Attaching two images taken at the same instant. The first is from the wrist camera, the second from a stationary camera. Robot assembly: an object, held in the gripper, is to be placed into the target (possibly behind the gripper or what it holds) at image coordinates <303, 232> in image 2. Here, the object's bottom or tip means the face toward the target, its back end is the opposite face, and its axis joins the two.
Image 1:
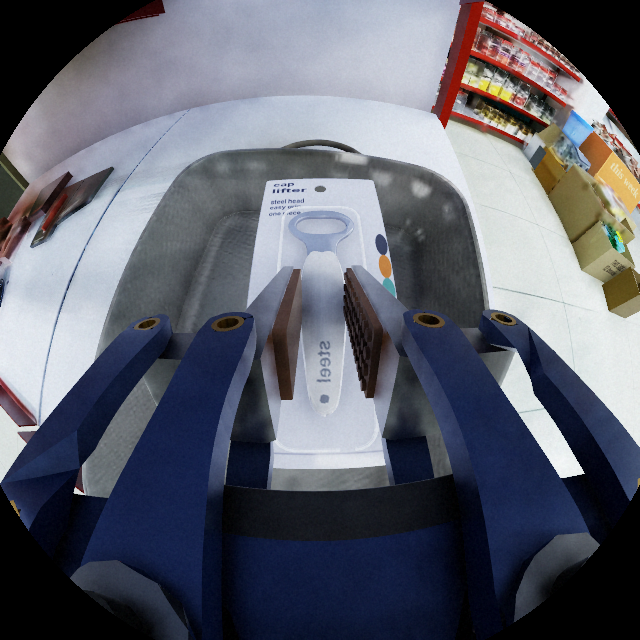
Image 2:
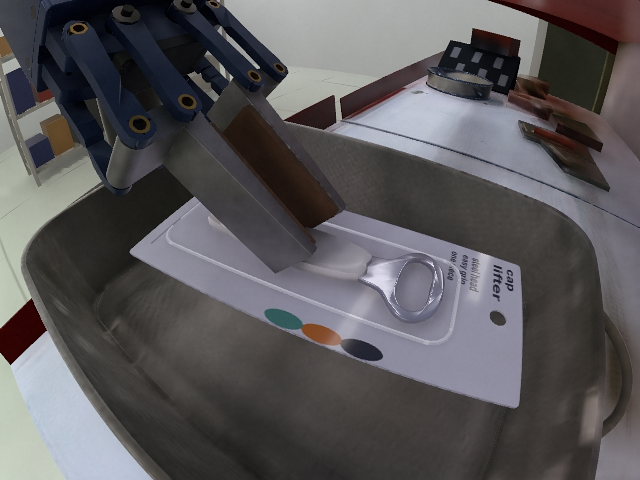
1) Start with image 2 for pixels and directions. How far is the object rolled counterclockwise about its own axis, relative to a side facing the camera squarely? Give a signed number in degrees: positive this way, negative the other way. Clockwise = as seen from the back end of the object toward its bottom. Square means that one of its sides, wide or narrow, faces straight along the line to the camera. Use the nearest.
-20
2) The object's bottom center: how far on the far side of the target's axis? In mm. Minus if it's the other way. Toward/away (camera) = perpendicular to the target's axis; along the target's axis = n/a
-30
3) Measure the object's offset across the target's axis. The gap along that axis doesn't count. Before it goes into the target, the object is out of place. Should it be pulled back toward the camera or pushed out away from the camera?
Pushed out
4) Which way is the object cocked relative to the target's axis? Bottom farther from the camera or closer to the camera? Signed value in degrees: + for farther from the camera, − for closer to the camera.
0
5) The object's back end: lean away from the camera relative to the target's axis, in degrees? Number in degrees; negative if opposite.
0
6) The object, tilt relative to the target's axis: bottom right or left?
Left
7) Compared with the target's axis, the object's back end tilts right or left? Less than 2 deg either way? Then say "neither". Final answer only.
neither
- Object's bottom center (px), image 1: (322, 285)
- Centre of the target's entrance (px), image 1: (274, 338)
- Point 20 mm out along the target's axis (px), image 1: (265, 325)
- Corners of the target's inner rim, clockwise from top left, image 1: (194, 155), (456, 178), (438, 601), (88, 519)
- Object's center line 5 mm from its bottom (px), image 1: (322, 280)
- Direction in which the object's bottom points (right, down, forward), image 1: [0.00, 0.35, 0.94]
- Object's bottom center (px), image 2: (328, 263)
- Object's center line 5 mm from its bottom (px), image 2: (329, 254)
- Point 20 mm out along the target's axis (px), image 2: (302, 197)
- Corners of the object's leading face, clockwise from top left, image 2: (128, 253), (221, 177), (519, 267), (517, 409)
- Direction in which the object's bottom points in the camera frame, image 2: [-0.04, 0.75, 0.66]
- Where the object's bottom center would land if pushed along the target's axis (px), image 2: (327, 279)
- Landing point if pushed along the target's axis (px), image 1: (322, 294)
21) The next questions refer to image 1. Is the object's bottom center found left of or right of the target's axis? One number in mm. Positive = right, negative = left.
+28
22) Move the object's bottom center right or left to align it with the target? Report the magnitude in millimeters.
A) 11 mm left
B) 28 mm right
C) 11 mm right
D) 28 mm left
D
